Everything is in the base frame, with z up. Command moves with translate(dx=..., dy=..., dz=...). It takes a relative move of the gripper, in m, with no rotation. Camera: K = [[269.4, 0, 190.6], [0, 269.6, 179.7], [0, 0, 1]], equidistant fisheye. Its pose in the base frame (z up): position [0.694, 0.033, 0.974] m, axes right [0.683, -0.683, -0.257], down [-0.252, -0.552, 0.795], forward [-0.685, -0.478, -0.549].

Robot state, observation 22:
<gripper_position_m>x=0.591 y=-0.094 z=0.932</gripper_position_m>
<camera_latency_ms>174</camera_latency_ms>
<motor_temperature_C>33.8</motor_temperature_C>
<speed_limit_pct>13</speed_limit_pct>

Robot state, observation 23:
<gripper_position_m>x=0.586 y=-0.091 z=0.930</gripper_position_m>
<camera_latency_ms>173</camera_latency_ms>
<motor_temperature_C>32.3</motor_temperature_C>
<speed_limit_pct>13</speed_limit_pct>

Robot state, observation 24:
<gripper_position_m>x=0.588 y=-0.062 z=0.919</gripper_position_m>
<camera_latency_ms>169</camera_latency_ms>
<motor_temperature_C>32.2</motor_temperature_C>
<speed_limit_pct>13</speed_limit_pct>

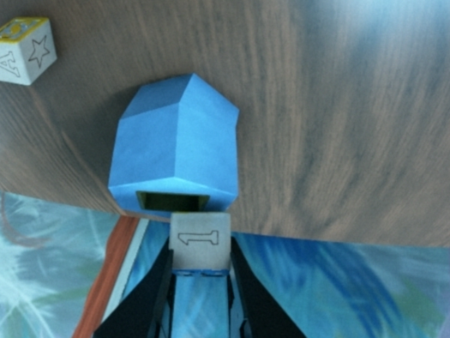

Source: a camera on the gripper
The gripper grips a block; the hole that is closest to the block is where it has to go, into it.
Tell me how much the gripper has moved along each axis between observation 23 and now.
x=0.002 y=0.029 z=-0.011
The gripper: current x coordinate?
0.588 m
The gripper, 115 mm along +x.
translate(dx=0.115, dy=0.000, dz=0.000)
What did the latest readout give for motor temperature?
32.2 C
